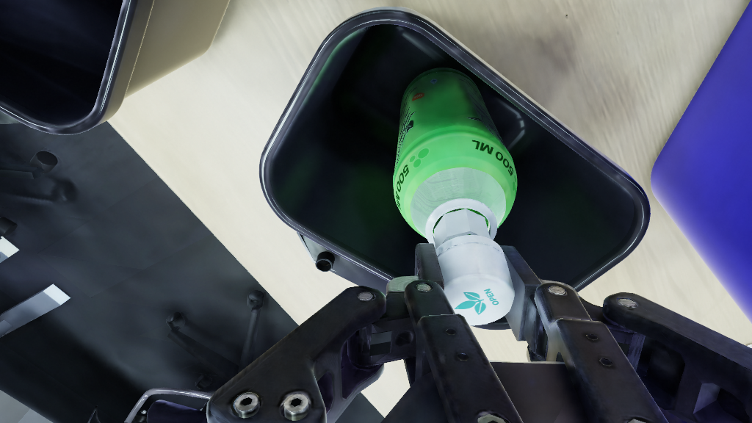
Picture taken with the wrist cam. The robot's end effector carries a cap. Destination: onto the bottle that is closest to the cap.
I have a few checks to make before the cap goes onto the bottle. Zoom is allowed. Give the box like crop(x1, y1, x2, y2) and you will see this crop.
crop(400, 200, 520, 320)
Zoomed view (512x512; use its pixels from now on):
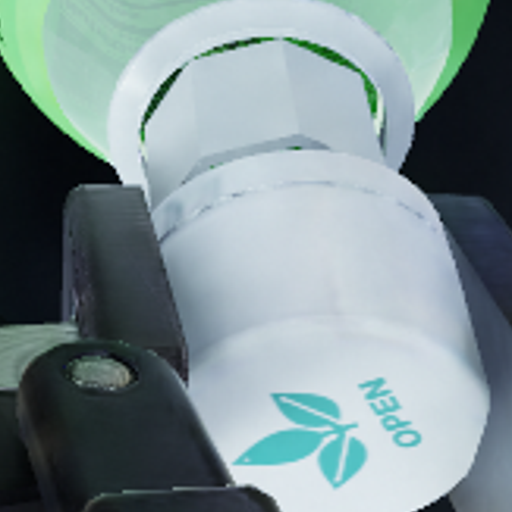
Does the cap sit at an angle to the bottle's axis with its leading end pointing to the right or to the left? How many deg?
Left, 1.1 degrees
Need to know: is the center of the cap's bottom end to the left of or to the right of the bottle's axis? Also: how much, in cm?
Right, 0.01 cm
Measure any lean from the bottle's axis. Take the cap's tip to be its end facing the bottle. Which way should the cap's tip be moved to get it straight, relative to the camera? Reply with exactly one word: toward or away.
away
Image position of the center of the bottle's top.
(278, 237)
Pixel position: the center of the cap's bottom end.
(283, 262)
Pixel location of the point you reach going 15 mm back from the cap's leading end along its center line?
(307, 385)
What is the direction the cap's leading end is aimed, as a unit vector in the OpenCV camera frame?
[0.04, -0.62, 0.78]
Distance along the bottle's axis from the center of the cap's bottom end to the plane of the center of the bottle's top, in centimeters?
0.39 cm
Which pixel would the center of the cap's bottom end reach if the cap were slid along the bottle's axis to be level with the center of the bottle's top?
(279, 236)
